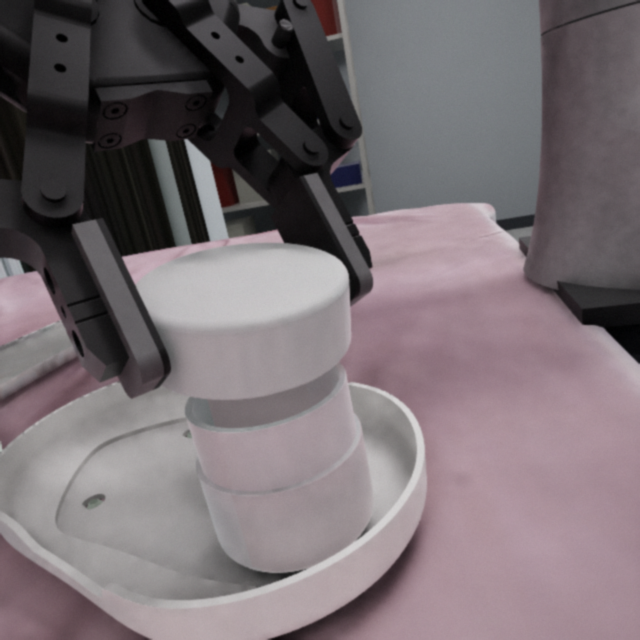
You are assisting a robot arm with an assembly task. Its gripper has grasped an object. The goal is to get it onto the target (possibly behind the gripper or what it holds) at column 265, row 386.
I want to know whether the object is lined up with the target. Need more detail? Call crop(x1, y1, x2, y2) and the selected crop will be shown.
crop(40, 170, 420, 550)
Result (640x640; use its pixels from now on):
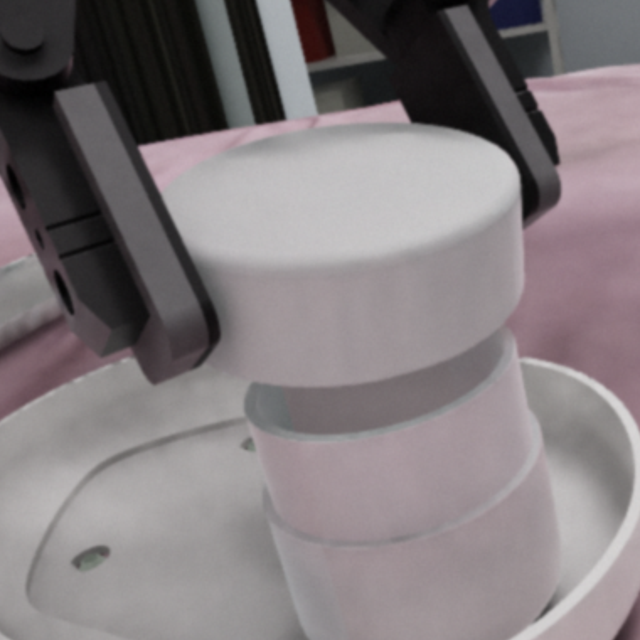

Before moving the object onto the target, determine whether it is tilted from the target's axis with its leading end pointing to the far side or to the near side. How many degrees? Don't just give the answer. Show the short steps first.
Leading end at (353, 287)
10 mm back along its center line: (345, 232)
If it were straight, that would be at (338, 229)
The difference has a component of 2.7 px to the near side
At about 1.73 px/mm, that's 2.7 / 1.73 = 1.6 mm
Its back end leans asin(1.6 / 10) = 9° that way, so its leading end points to the far side
So: 9 degrees to the far side

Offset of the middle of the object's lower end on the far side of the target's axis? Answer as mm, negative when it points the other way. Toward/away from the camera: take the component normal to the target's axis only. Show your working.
Leading end at (353, 287), target at (379, 364)
Gap along the axis ≈ 13.5 mm
Pushed straight on, it lands at (371, 361)
Its miss has a component of 5.5 px to the far side
Scale that way ≈ 2.52 px/mm
Offset = 5.5 / 2.52 = 2.2 mm
So: 2.2

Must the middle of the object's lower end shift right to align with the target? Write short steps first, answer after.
Leading end at (353, 287), target at (379, 364)
Gap along the axis ≈ 13.5 mm
Pushed straight on, it lands at (371, 361)
Its miss has a component of 7.4 px left
Scale that way ≈ 6.07 px/mm
Offset = 7.4 / 6.07 = 1.2 mm
So: yes

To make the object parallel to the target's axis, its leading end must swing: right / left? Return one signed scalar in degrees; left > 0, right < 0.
-5

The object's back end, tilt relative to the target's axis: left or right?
right
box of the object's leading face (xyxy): [176, 216, 523, 388]
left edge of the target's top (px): (241, 400)
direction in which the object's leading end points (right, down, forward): [0.06, 0.89, 0.45]
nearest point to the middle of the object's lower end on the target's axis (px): (361, 290)
